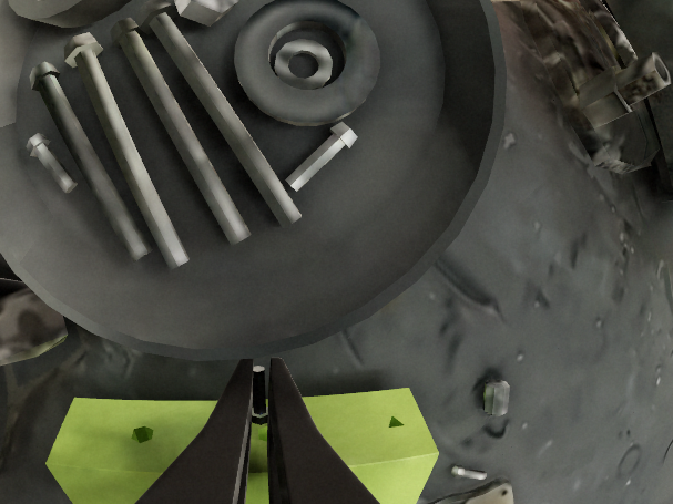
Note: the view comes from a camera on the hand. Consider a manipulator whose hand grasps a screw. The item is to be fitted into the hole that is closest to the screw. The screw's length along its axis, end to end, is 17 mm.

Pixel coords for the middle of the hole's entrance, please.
(269, 434)

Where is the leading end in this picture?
(260, 419)

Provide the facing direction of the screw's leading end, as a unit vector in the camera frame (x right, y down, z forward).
[0.02, 0.97, 0.24]

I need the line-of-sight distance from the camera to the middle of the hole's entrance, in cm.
12.0 cm

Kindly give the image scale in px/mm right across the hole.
3.3

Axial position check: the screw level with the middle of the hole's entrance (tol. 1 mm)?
No

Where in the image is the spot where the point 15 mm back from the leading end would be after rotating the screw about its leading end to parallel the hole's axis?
(258, 381)

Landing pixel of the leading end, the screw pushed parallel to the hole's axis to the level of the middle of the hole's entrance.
(261, 440)

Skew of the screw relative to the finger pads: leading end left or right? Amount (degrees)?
Right, 4.6 deg

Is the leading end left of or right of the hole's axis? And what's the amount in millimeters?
Left, 2 mm

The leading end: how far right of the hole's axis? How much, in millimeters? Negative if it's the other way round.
-2

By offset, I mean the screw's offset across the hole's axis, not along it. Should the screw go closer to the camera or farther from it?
Farther

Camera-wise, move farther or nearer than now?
Farther

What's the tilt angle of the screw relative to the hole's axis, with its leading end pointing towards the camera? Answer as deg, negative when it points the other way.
13.2

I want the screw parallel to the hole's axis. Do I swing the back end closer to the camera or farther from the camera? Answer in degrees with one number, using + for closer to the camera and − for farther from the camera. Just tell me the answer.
13.2
